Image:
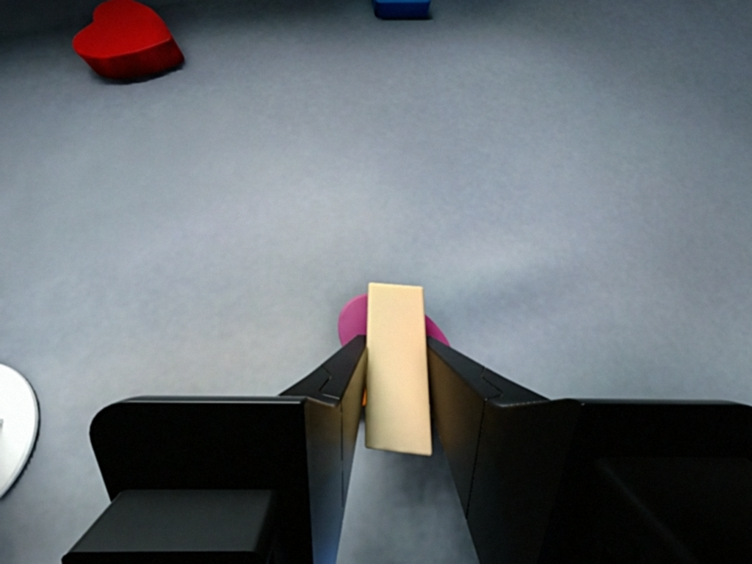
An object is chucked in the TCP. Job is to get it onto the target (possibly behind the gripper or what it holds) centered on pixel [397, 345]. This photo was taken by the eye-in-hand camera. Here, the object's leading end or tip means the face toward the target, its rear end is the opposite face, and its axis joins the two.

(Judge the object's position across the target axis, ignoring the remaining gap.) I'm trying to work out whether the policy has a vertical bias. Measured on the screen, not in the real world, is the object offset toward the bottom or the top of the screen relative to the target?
Bottom
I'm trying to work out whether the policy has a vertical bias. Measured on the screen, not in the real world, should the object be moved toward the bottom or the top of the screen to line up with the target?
Top
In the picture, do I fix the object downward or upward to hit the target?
Fix it upward in the picture.
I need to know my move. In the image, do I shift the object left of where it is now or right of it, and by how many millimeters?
Right of it, 2.7 mm
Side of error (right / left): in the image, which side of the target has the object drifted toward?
Left
